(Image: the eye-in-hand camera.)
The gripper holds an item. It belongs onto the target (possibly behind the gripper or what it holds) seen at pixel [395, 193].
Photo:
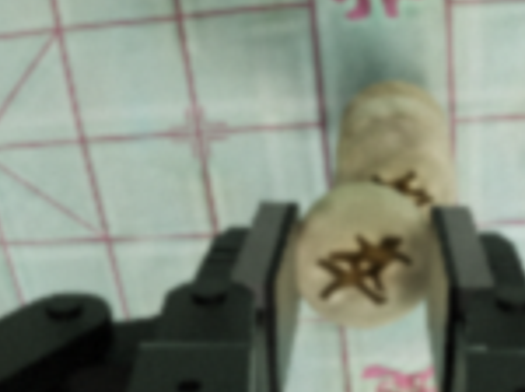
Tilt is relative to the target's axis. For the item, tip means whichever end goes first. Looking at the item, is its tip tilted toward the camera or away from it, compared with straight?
away
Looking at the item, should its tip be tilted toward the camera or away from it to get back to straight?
toward
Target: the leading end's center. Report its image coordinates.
(363, 245)
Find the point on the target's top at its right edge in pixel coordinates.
(457, 194)
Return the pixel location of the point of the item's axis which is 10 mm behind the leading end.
(363, 267)
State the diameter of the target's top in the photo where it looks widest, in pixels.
123 px
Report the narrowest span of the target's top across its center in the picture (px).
105 px
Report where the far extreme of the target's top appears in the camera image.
(393, 245)
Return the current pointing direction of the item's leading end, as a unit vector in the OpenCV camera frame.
[-0.01, -0.28, 0.96]
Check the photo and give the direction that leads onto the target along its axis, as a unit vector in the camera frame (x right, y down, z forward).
[0.01, -0.46, 0.89]
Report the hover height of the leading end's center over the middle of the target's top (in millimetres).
20 mm
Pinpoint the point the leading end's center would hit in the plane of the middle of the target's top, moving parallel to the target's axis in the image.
(366, 191)
